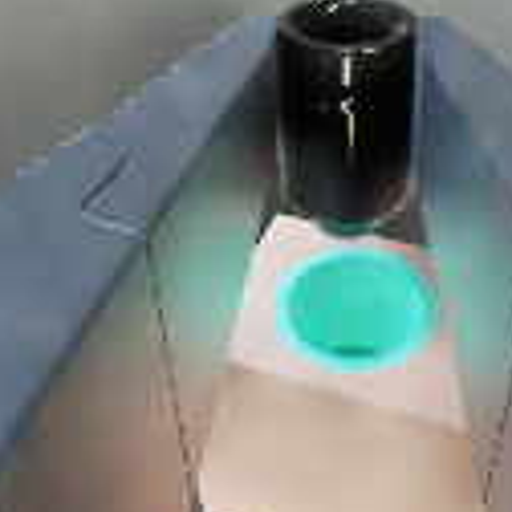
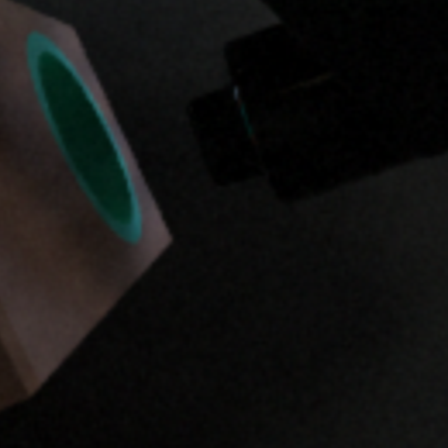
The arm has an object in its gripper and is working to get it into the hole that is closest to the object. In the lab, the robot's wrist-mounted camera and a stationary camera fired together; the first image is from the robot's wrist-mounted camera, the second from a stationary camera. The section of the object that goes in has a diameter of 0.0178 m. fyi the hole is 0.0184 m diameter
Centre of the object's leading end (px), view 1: (347, 219)
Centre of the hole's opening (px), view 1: (353, 304)
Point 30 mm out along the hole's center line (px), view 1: (357, 115)
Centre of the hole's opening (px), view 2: (89, 138)
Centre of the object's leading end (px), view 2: (202, 146)
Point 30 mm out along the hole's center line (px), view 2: (369, 14)
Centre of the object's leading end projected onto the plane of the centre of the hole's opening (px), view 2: (117, 184)
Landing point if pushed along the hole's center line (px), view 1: (346, 273)

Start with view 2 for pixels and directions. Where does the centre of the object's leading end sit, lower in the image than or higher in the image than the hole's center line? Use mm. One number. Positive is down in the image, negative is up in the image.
+5.2

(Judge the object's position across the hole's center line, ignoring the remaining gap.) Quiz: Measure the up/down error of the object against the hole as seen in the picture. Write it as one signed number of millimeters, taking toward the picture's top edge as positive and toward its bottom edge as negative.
-5.2 mm

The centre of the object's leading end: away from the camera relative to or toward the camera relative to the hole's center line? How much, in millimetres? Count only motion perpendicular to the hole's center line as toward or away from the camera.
Away, 2.5 mm

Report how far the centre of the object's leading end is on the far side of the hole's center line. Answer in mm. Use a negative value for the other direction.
+2.5

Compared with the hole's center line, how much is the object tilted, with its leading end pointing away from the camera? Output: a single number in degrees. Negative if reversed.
-2

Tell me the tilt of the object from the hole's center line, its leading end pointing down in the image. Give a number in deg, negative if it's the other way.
-4

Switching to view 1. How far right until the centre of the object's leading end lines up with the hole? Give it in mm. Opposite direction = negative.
+1.1

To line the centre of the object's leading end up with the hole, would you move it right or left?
Right
